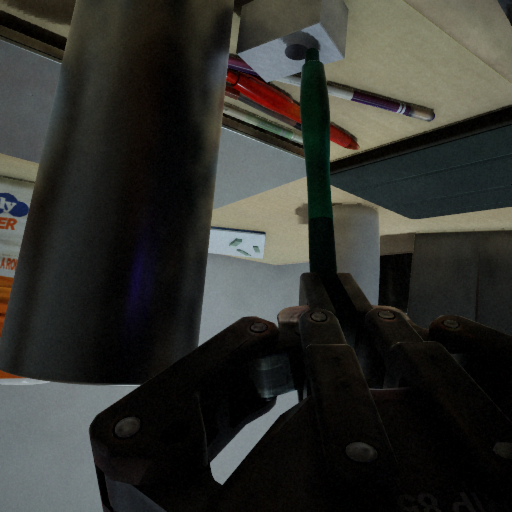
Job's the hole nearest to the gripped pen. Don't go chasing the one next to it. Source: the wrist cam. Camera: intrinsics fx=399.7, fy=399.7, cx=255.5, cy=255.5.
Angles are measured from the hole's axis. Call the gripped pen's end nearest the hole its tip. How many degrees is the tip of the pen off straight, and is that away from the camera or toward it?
5°, away from the camera
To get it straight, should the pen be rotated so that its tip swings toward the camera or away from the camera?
Toward the camera
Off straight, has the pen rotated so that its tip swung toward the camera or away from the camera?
Away from the camera
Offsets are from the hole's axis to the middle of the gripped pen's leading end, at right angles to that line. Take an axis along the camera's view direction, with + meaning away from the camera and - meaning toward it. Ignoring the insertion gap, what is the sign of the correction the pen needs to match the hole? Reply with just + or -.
+
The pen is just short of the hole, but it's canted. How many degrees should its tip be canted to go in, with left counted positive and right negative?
-7°
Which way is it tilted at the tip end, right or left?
left
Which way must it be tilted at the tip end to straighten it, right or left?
right
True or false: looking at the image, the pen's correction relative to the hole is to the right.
False
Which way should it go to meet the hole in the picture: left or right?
Left
